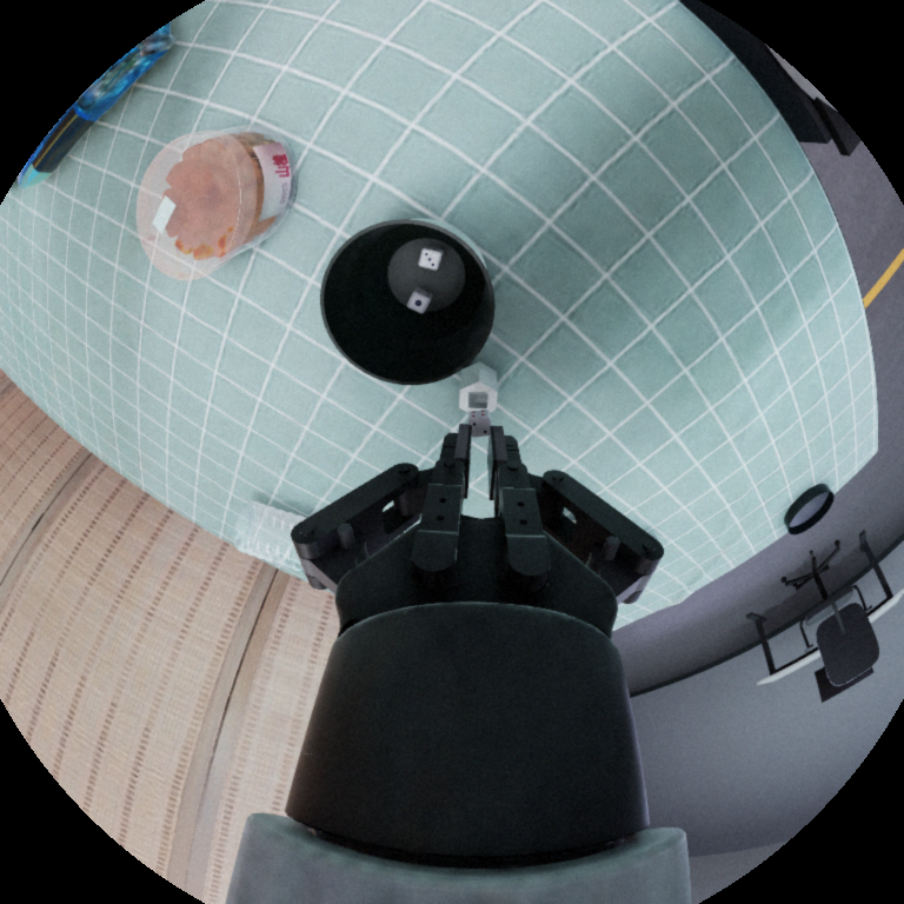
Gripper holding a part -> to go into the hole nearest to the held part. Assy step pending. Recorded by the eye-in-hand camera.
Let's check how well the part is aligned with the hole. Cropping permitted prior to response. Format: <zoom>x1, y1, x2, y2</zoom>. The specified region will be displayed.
<zoom>430, 340, 550, 460</zoom>
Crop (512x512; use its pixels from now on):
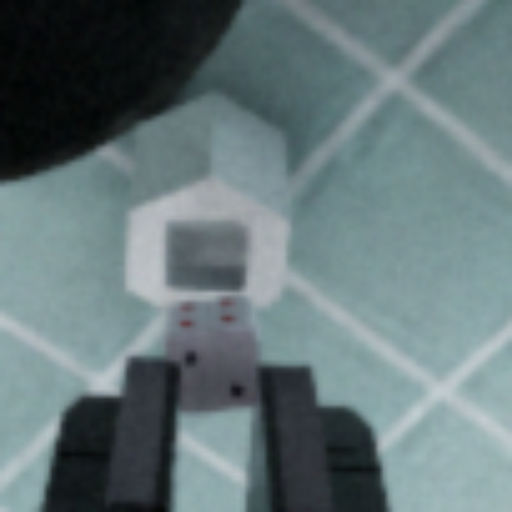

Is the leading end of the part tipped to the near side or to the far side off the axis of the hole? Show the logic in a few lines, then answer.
If it were straight, the part would be seen about 35° from end-on
It's seen about 25° from end-on
Its tail end leans 35 - 25 = 10° to the near side, so its leading end points to the far side
Final answer: Far side

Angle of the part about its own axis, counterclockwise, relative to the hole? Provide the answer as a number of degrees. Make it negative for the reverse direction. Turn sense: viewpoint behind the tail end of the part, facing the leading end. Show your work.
Across its leading end, its midline runs from (170, 339) to (258, 328)
Matched to the hole, that would run from (169, 331) to (258, 336)
So it's rolled about 12° counterclockwise
Final answer: 12

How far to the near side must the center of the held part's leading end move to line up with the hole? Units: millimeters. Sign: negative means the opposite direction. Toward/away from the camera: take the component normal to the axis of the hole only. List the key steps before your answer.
Leading end at (213, 333), hole at (206, 256)
Gap along the axis ≈ 28.6 mm
Pushed straight in, it lands at (216, 219)
Its miss has a component of 37.4 px to the near side
Scale that way ≈ 5.94 px/mm
Offset = 37.4 / 5.94 = 6.3 mm
Final answer: -6.3

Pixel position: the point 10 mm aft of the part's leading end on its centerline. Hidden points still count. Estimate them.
(214, 369)

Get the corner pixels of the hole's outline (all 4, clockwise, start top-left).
(166, 217), (251, 223), (245, 293), (162, 288)

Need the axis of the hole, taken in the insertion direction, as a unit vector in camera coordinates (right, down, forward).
[0.08, -0.65, 0.76]

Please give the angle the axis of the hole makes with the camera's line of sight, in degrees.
32°

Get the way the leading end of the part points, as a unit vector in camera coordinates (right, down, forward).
[0.07, -0.51, 0.86]

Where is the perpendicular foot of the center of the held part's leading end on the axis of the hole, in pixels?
(202, 373)

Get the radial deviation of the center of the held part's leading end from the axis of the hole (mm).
6.4 mm
